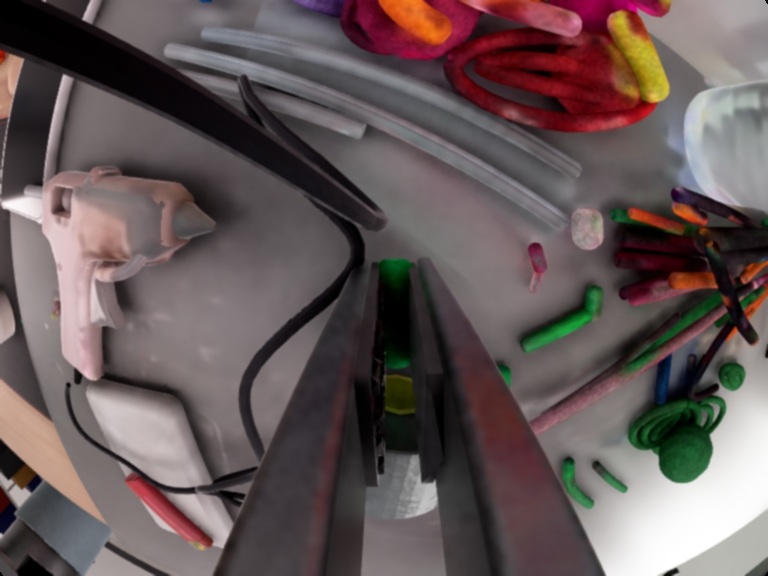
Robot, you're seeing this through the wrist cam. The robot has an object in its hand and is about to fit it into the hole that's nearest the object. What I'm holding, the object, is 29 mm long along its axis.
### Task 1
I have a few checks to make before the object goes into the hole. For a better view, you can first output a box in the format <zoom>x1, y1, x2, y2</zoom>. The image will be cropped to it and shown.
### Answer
<zoom>300, 270, 520, 490</zoom>
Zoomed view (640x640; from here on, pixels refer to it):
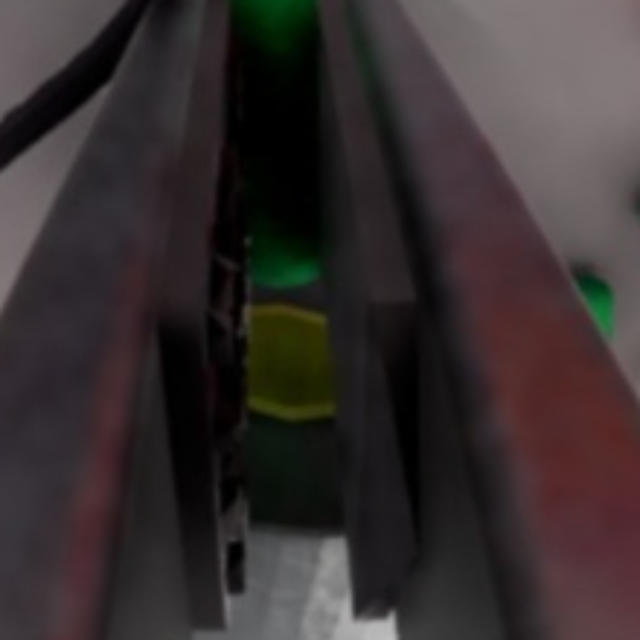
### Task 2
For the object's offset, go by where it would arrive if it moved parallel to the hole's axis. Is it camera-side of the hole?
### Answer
Yes.
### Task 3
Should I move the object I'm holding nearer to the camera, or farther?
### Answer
I should move it farther.
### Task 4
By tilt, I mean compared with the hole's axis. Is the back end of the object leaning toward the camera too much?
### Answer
No
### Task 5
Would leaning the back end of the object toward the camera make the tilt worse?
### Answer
No
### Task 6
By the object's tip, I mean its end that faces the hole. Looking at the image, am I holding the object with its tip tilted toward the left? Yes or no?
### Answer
No
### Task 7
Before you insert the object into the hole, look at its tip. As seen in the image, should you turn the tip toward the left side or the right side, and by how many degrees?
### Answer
The left side, 10 degrees
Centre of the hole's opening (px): x=286, y=357
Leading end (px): x=281, y=274
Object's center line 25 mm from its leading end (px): x=274, y=10
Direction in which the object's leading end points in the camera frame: [0.03, 0.98, 0.17]
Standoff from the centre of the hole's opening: 11.1 mm
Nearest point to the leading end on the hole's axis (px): x=302, y=264
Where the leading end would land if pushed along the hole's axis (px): x=265, y=368
